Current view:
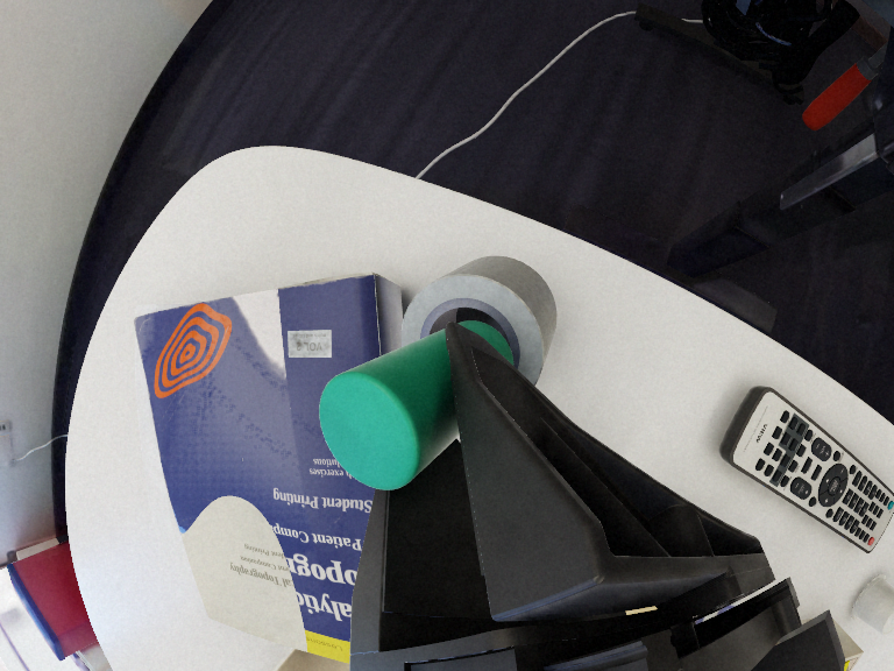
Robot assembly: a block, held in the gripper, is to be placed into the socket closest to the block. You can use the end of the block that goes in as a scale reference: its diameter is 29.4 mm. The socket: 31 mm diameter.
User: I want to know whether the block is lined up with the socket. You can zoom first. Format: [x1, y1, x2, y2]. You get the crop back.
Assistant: [320, 270, 600, 550]
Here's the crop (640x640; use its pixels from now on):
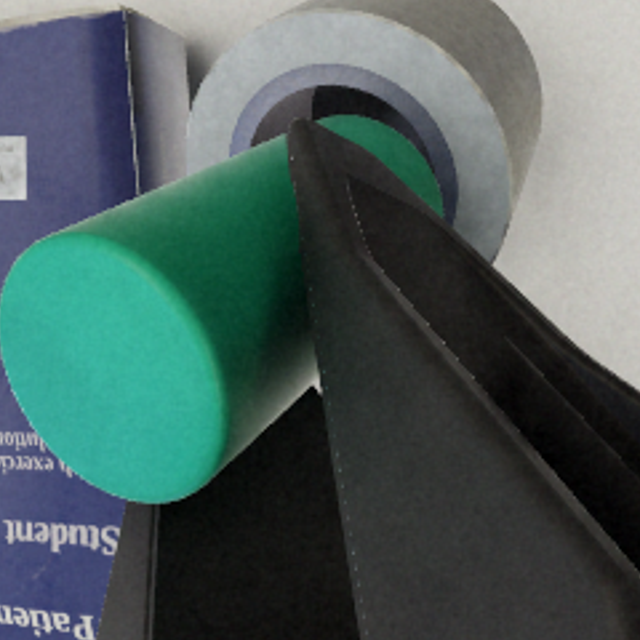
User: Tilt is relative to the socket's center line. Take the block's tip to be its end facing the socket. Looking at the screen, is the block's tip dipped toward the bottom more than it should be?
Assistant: Yes
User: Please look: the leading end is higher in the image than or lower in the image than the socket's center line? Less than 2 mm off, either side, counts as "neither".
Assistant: lower
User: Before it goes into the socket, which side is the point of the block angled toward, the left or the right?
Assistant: It's angled toward the right.
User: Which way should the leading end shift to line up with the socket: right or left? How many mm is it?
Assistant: left, 3.6 mm
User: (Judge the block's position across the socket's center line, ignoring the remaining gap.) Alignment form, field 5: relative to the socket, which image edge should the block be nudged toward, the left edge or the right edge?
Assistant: Left edge
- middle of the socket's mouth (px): (339, 181)
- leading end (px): (355, 208)
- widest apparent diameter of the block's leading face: 190 px
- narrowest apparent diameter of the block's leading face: 166 px
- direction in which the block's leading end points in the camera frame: [0.47, -0.21, 0.86]
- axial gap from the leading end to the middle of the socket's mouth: 2.6 mm
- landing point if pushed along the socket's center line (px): (360, 201)
